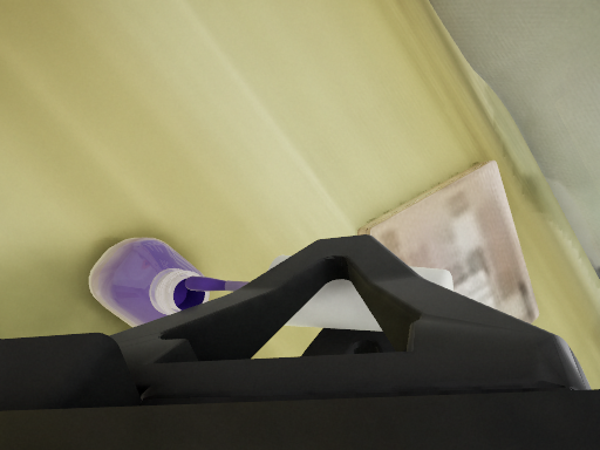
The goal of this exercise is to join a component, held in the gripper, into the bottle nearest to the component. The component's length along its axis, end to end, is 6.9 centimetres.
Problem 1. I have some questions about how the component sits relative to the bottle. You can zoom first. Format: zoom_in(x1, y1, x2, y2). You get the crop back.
zoom_in(120, 210, 240, 330)
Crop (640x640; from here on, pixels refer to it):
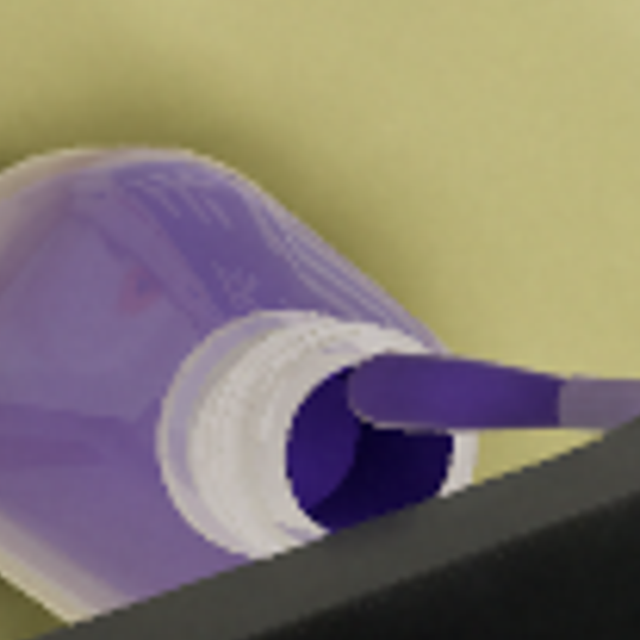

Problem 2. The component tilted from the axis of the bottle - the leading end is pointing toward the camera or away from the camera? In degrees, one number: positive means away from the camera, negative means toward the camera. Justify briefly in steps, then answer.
If it were straight, the component would be seen about 23° from end-on
It's seen about 54° from end-on
Its tail end leans 54 - 23 = 31° away from the camera, so its leading end points toward the camera
So: -31
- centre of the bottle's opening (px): (371, 451)
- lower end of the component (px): (362, 387)
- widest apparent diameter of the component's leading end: 79 px
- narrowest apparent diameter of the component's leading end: 46 px
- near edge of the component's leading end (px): (339, 381)
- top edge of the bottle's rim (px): (388, 364)
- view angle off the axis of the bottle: 24°
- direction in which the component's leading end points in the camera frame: [-0.91, -0.02, 0.41]
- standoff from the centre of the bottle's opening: 2.0 mm
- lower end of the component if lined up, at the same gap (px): (387, 454)
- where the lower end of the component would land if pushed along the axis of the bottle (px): (347, 384)
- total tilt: 31°
